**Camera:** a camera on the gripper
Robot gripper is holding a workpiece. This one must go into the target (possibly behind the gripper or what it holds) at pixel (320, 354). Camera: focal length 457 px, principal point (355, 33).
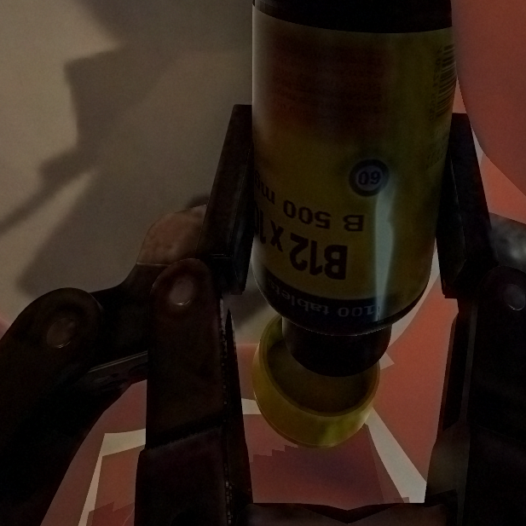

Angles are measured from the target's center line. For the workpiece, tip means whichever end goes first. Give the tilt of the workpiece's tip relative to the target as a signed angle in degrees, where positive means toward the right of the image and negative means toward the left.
+12°
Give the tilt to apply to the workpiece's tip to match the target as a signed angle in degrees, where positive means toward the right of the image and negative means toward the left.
-12°
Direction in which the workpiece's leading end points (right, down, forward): [-0.07, 0.96, 0.27]
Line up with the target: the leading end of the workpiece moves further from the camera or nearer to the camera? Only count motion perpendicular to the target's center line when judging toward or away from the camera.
Further
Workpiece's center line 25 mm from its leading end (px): (342, 250)
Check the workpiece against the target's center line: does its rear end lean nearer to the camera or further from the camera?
Nearer
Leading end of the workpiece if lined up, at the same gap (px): (340, 295)
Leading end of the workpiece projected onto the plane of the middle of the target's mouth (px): (316, 384)
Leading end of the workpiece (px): (337, 322)
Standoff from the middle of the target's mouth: 22.9 mm
